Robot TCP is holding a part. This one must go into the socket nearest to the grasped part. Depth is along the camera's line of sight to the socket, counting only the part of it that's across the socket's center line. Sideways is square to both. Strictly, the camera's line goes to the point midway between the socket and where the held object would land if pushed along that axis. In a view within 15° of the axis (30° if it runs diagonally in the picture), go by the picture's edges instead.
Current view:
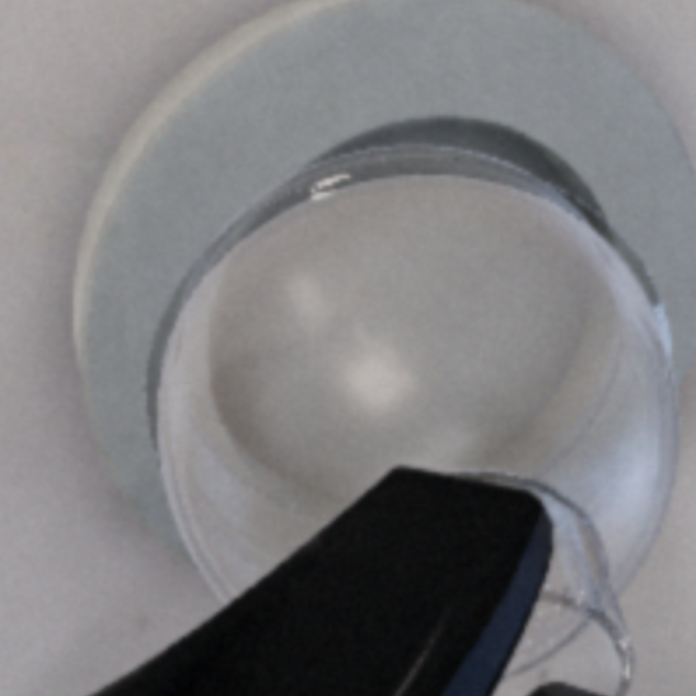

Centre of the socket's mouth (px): [429, 337]
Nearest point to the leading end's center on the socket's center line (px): [455, 364]
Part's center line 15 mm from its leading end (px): [414, 408]
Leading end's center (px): [404, 358]
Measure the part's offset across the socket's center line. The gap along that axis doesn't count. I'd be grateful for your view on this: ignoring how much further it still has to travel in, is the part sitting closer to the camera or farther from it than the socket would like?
closer
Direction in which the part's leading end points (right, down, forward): [-0.09, -0.65, 0.76]
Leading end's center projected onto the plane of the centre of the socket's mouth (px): [380, 331]
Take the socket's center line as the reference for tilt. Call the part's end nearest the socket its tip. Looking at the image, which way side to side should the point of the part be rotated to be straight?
Left
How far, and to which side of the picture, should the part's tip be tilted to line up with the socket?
16° to the left
